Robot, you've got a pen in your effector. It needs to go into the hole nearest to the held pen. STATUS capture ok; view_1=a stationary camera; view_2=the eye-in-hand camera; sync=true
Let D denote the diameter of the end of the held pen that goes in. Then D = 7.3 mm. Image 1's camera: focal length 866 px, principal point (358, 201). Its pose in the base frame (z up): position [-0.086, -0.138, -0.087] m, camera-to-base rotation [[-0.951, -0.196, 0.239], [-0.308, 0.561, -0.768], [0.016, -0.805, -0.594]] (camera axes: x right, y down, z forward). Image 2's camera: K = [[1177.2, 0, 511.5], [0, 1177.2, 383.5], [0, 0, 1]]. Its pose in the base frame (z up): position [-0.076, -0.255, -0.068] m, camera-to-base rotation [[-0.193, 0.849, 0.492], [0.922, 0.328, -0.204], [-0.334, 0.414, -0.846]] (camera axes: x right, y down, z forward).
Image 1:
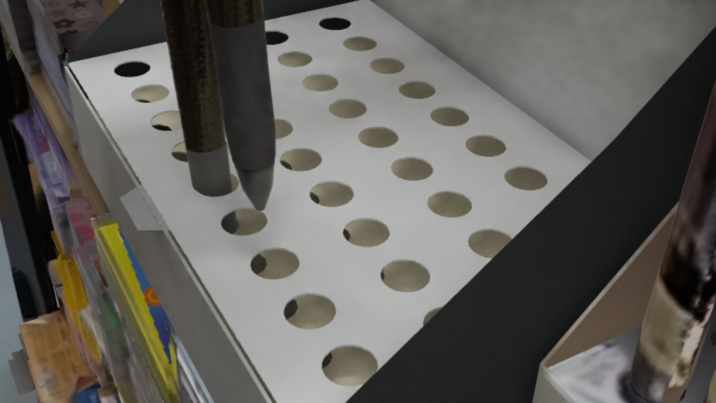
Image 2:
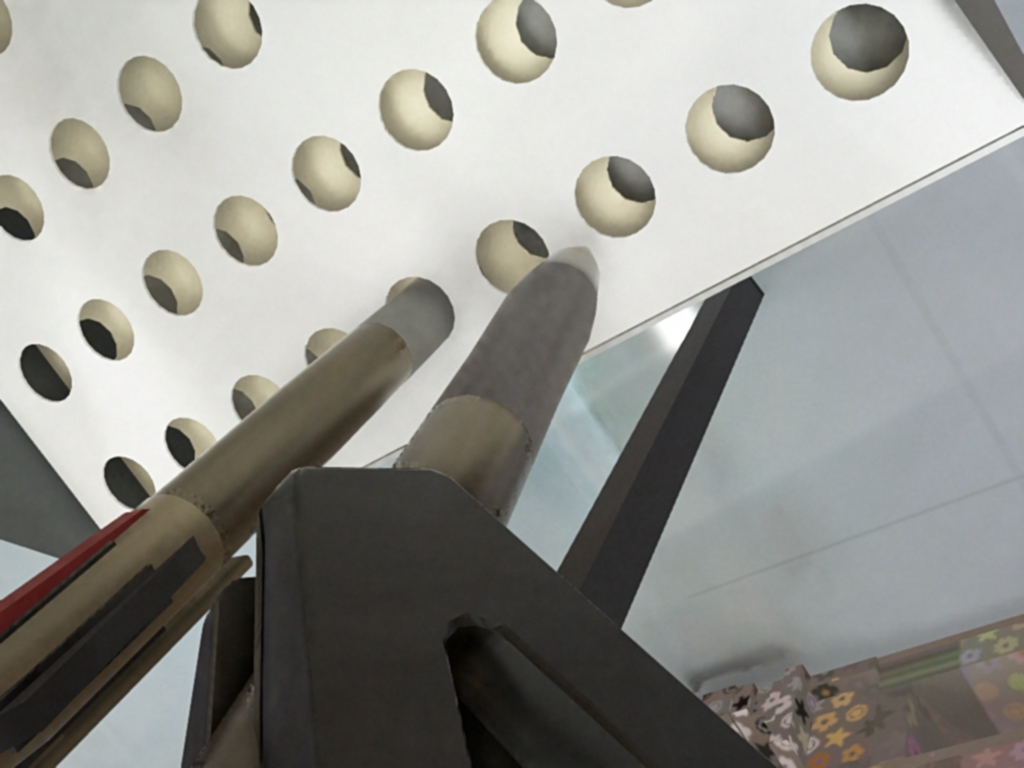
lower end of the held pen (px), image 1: (260, 207)
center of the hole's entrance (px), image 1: (274, 263)
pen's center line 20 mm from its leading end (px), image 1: (251, 138)
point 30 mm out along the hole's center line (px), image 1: (269, 160)
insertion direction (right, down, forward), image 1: [-0.02, 0.80, 0.59]
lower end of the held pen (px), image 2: (583, 254)
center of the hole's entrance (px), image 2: (614, 197)
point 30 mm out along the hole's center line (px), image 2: (548, 268)
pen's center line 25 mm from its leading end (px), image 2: (538, 334)
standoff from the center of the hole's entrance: 17 mm
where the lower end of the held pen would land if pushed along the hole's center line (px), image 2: (616, 215)
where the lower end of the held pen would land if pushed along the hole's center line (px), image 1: (263, 263)
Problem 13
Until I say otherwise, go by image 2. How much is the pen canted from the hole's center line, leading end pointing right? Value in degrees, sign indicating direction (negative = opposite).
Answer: -5
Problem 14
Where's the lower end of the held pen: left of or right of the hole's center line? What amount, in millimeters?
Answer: 0 mm
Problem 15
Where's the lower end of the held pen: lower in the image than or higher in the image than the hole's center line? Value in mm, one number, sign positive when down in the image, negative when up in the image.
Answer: 3
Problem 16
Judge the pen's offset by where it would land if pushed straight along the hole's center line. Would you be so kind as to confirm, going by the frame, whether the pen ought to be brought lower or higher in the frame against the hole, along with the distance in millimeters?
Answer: Higher, 3 mm
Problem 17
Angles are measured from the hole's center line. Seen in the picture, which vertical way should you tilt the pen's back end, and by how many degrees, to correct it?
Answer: Up, 2°
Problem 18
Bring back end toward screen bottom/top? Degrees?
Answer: Toward screen top, 2°
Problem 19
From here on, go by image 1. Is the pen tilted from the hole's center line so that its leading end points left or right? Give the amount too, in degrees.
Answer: right, 3°
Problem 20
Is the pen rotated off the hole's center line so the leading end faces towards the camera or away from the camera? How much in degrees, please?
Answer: away, 5°
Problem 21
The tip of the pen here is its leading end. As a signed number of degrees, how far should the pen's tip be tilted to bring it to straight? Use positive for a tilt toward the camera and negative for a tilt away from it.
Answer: +5°
